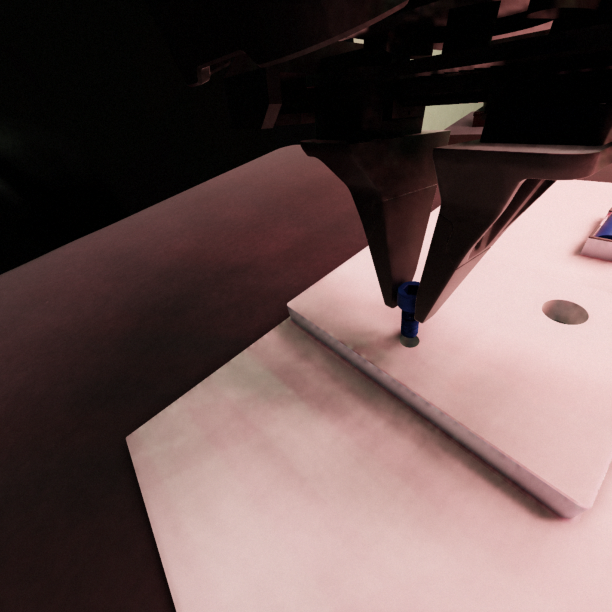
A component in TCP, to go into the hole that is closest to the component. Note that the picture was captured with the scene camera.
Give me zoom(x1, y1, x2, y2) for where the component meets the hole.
zoom(350, 250, 450, 350)
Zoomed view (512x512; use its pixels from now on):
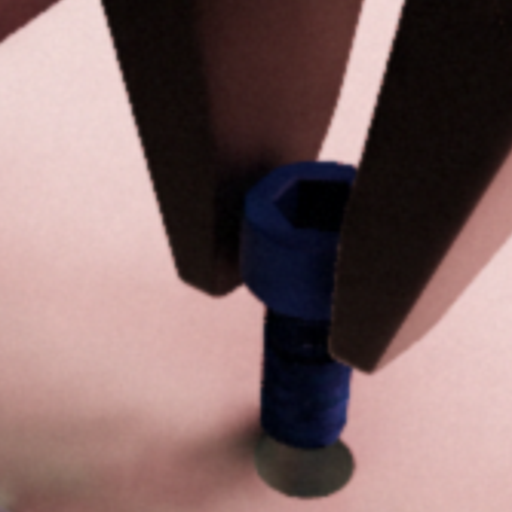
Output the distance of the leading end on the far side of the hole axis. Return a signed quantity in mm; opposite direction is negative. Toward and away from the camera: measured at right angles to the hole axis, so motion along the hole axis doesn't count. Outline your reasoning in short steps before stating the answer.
Leading end at (302, 422), hole at (303, 460)
Gap along the axis ≈ 0.1 mm
Pushed straight in, it lands at (302, 422)
Its miss has a component of 37.7 px to the far side
Scale that way ≈ 7.67 px/mm
Offset = 37.7 / 7.67 = 4.9 mm
Answer: +4.9
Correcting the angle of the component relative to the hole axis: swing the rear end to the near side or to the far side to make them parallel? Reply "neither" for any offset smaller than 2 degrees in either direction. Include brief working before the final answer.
If it were straight, the component would be seen about 42° from end-on
It's seen about 41° from end-on
Its rear end leans 42 - 41 = 1° to the near side, so its leading end points to the far side
Answer: neither
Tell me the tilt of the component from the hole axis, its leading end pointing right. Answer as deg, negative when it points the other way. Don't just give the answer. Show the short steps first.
Leading end at (302, 422)
20 mm back along its center line: (313, 276)
If it were straight, that would be at (311, 274)
The difference has a component of 3.0 px right
At about 11.89 px/mm, that's 3.0 / 11.89 = 0.3 mm
Its rear end leans asin(0.3 / 20) = 1° that way, so its leading end points left
Answer: -1
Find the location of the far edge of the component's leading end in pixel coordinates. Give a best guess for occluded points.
(304, 391)
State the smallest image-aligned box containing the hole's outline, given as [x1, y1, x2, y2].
[254, 426, 353, 497]
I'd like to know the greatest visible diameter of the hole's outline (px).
99 px
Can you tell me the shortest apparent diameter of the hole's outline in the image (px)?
70 px
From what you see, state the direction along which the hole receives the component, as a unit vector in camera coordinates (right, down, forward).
[0.20, 0.73, 0.65]
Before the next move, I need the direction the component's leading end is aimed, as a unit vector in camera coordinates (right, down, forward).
[0.19, 0.72, 0.66]
